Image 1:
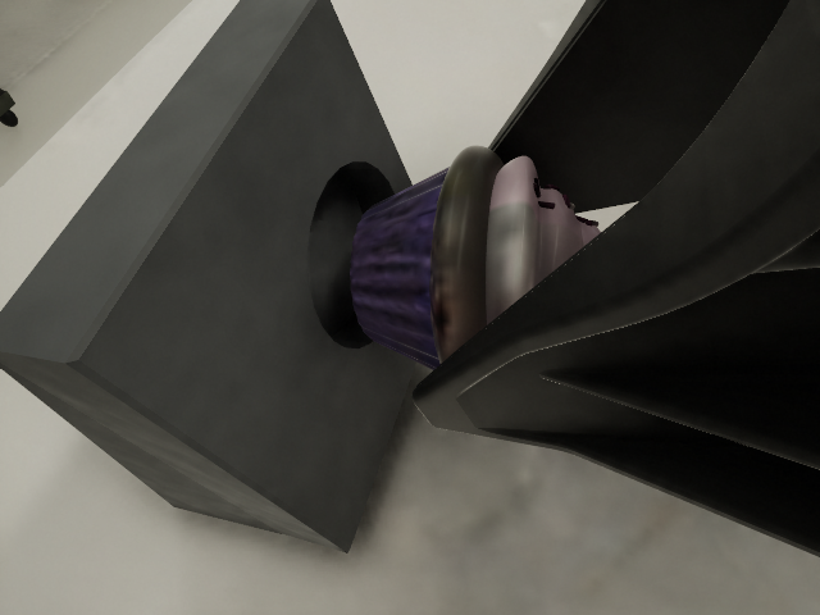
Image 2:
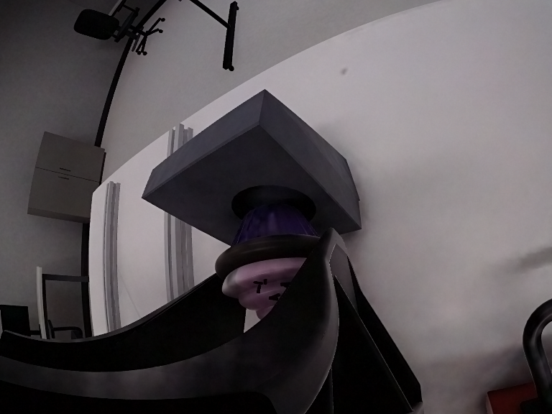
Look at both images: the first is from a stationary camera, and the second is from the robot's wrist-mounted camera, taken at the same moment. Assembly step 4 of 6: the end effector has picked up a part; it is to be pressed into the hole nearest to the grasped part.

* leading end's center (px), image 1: (372,273)
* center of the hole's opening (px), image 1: (362,256)
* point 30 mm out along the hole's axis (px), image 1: (491,262)
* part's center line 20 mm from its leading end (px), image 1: (460,273)
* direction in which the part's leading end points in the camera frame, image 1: [-0.96, -0.01, 0.29]
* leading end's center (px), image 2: (272,218)
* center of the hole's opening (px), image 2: (273,210)
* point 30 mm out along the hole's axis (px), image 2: (268,269)
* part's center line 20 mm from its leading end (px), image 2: (276,256)
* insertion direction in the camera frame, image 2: [0.07, -0.85, 0.52]
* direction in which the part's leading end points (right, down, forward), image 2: [-0.11, -0.84, 0.53]
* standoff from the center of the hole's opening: 2.4 mm
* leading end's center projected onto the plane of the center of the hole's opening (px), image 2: (272,214)
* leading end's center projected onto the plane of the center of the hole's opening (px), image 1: (363,273)

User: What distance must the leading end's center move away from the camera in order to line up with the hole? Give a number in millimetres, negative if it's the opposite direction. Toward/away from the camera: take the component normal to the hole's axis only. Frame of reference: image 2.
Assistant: -3.8

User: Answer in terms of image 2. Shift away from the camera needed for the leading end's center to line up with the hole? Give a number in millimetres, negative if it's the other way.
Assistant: -3.8

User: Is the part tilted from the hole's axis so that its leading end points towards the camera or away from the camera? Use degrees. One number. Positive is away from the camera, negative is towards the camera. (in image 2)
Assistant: +1.2

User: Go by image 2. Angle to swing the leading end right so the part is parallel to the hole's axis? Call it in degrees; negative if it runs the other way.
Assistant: +10.1

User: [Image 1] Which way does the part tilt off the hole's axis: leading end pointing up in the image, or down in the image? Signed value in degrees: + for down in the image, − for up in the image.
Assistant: +3.5

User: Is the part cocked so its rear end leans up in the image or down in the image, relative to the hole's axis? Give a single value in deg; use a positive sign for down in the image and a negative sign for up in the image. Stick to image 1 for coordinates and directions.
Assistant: -3.5
